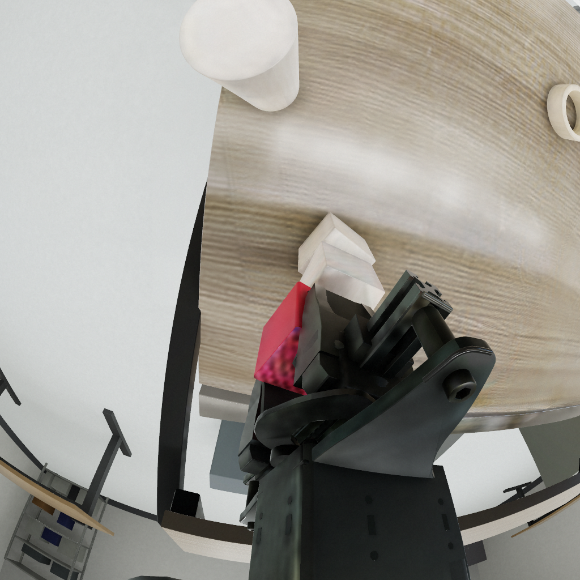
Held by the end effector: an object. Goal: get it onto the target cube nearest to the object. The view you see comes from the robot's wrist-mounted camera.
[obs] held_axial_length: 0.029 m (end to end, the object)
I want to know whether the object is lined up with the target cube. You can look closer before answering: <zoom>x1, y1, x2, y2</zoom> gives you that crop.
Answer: <zoom>120, 120, 410, 410</zoom>
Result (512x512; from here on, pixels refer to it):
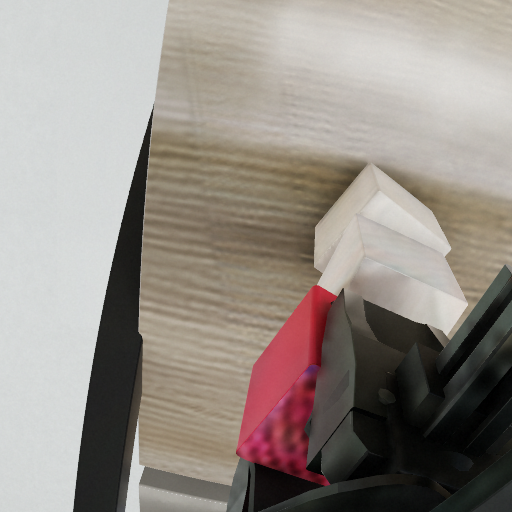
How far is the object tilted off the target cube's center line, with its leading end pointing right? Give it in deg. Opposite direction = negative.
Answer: 0
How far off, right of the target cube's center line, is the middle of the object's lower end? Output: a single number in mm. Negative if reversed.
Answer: -14
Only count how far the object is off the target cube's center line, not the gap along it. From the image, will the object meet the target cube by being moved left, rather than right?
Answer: No
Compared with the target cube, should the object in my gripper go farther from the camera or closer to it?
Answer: It should go closer to the camera.
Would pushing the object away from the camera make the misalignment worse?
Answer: Yes
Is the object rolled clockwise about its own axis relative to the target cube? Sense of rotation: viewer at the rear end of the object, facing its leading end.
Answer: Yes
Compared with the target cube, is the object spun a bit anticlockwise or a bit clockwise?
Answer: clockwise
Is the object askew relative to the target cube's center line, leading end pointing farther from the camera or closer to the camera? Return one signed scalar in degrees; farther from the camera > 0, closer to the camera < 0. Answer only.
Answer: 0
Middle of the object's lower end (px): (331, 355)
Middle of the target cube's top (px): (388, 330)
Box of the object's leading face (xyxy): [250, 282, 415, 416]
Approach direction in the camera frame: [0.03, -0.50, 0.86]
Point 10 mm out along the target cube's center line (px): (393, 354)
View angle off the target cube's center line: 34°
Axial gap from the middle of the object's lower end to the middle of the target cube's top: 5 mm
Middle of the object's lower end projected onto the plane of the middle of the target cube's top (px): (331, 344)
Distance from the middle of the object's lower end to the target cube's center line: 15 mm
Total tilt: 0°
